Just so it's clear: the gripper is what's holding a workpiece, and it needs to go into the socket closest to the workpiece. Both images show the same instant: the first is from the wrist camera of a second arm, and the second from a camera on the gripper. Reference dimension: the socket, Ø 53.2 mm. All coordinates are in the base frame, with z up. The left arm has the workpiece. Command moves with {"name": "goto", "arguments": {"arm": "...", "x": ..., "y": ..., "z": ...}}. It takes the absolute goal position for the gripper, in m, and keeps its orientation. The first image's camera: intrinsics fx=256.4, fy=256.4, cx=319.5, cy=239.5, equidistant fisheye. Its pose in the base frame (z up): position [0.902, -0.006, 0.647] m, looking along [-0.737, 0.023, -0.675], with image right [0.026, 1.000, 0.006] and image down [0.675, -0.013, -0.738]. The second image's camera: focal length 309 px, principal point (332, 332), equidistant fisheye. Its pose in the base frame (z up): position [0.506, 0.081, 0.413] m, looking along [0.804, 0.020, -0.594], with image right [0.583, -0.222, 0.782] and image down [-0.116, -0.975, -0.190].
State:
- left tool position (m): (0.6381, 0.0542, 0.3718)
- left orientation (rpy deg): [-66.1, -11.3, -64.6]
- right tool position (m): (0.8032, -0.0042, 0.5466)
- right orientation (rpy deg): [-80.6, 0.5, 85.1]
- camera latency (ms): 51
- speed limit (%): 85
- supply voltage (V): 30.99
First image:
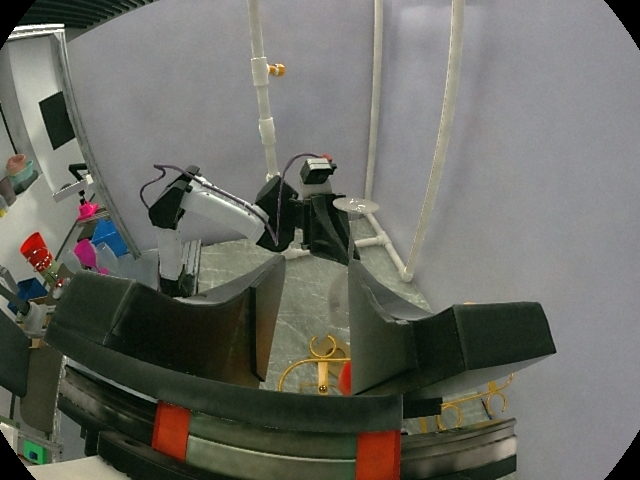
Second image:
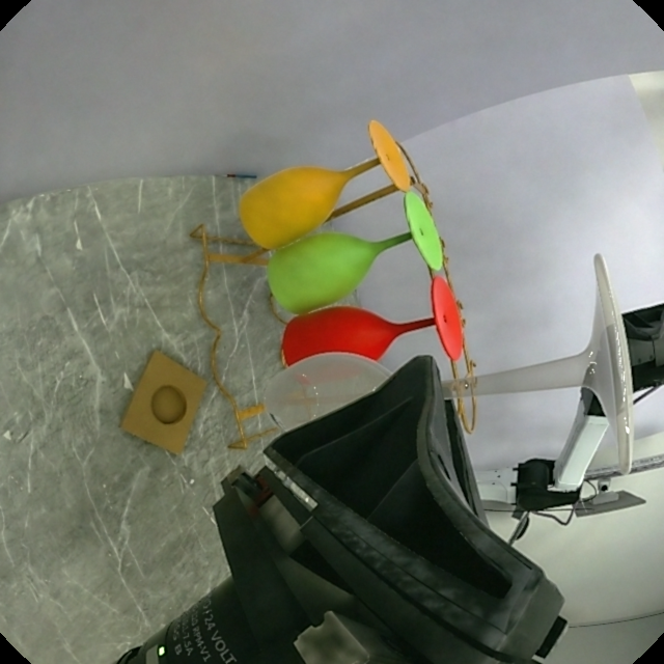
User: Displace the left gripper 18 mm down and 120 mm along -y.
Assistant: {"name": "goto", "arguments": {"arm": "left", "x": 0.6381, "y": -0.0658, "z": 0.3538}}
